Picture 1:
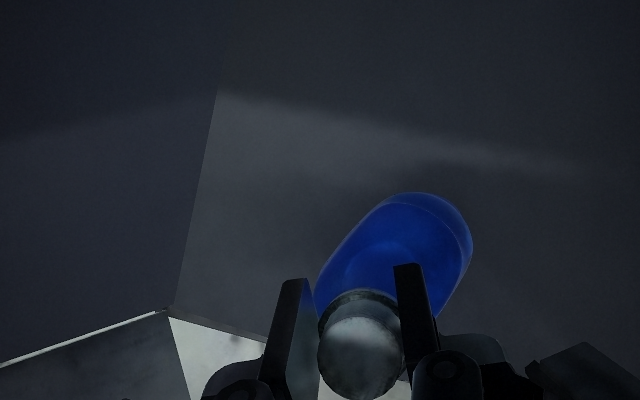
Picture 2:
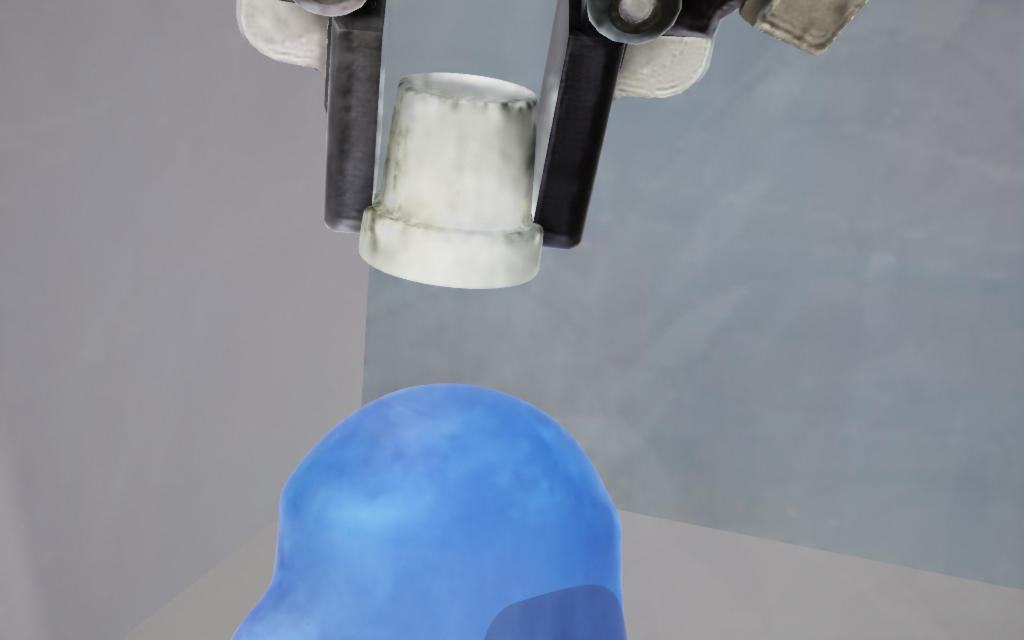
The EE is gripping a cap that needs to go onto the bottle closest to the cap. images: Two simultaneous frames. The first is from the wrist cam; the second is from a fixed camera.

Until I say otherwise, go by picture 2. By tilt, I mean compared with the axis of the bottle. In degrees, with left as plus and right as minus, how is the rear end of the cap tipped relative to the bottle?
-3°
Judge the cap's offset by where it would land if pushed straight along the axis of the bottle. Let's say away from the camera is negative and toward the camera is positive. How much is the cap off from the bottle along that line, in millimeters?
+7 mm
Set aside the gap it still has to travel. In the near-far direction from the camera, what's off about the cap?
It's too near the camera.
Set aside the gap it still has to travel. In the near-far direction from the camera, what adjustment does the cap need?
Move it farther from the camera.
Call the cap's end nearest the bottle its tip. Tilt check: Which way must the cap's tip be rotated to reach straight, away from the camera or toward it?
The tip must be rotated 2° toward the camera.
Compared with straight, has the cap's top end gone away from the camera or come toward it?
Toward
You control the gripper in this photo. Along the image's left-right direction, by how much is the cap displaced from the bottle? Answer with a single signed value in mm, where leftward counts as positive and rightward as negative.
+1 mm
